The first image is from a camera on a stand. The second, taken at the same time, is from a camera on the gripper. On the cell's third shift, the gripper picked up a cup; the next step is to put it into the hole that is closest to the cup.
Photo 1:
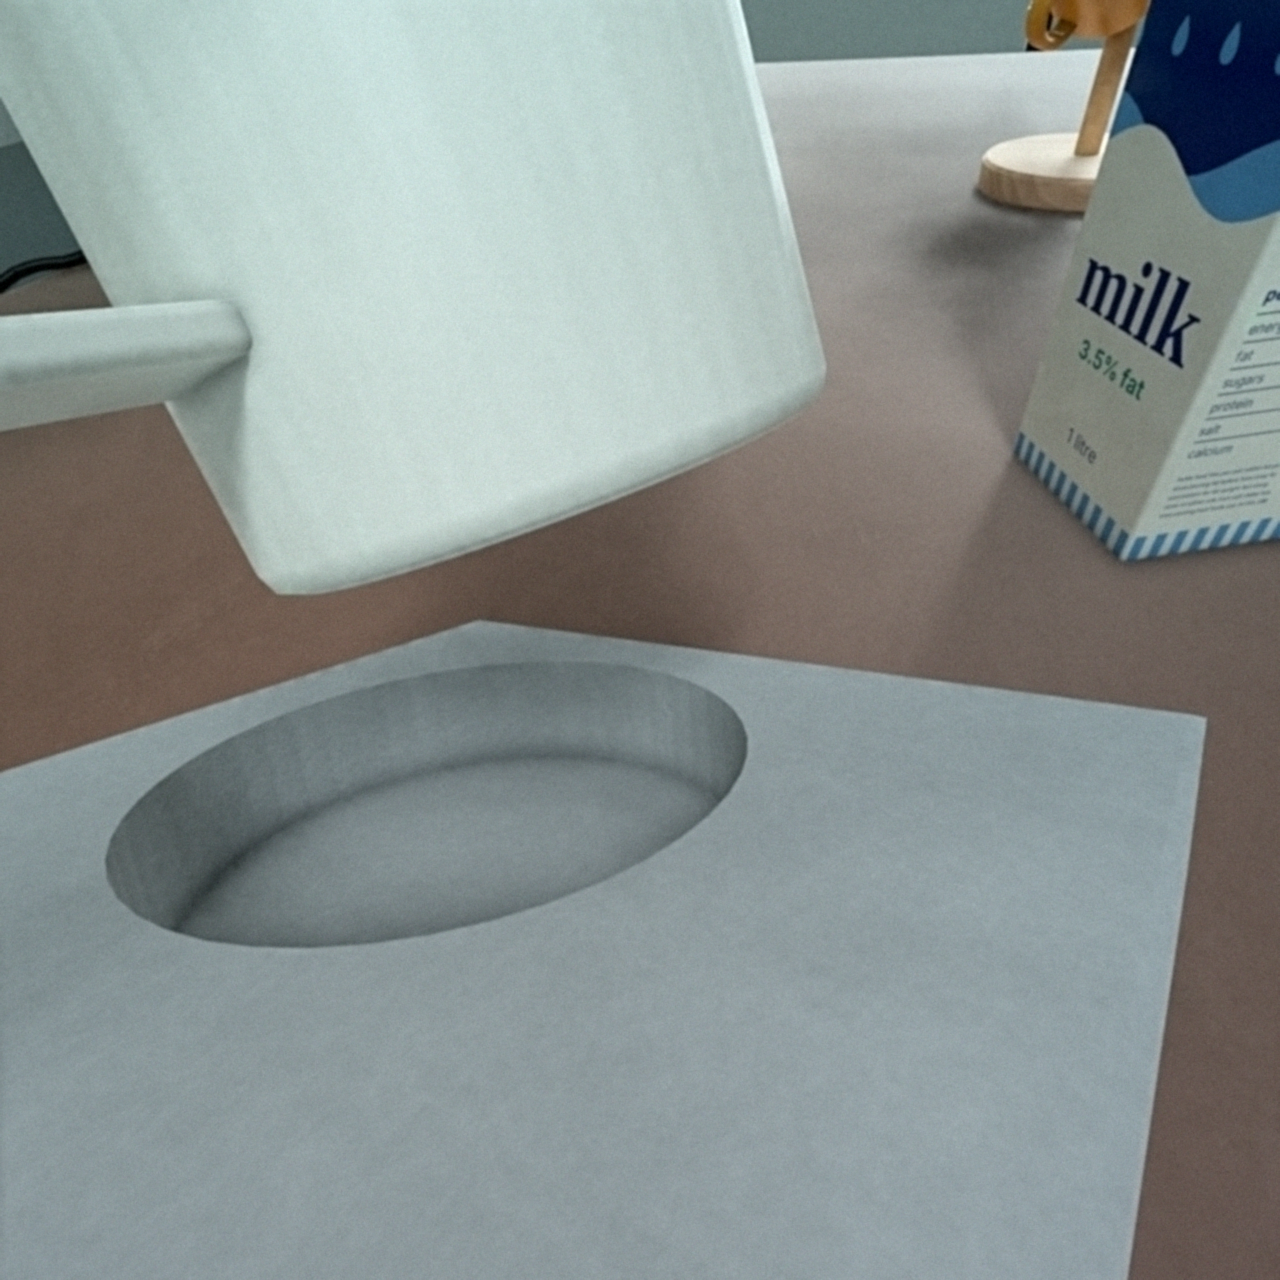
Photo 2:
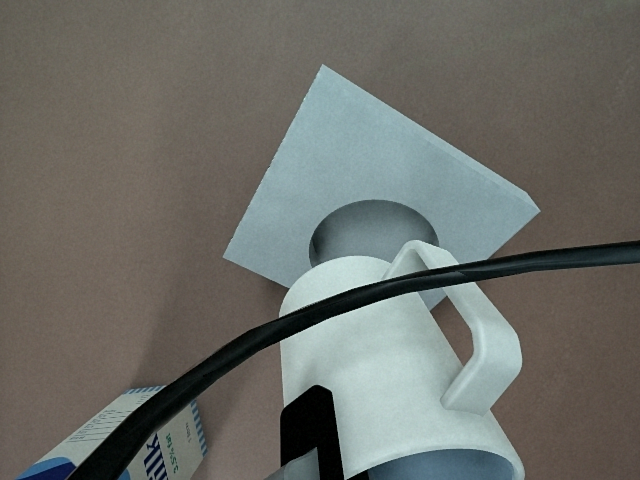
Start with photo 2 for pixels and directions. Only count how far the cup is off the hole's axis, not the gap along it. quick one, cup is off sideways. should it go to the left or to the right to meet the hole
to the right

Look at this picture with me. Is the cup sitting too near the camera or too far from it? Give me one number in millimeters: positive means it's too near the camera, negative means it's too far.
-14.2 mm

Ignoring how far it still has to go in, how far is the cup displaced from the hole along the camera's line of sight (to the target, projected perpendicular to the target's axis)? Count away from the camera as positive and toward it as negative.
+14.2 mm

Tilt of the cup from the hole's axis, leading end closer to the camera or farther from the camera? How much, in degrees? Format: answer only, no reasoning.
3° farther
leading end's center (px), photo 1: [554, 491]
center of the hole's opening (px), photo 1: [453, 752]
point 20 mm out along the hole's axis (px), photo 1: [429, 611]
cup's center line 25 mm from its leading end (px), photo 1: [485, 309]
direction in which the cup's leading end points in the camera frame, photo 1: [0.33, 0.90, 0.29]
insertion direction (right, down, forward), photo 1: [0.09, 0.96, 0.27]
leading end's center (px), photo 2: [347, 310]
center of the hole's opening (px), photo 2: [372, 256]
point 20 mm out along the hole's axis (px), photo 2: [373, 277]
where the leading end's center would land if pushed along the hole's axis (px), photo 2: [348, 273]
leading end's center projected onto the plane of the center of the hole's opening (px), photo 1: [579, 708]

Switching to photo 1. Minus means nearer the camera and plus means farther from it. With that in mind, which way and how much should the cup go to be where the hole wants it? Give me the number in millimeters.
-9.1 mm

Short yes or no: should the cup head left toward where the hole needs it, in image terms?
Yes

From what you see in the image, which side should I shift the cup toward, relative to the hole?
The left
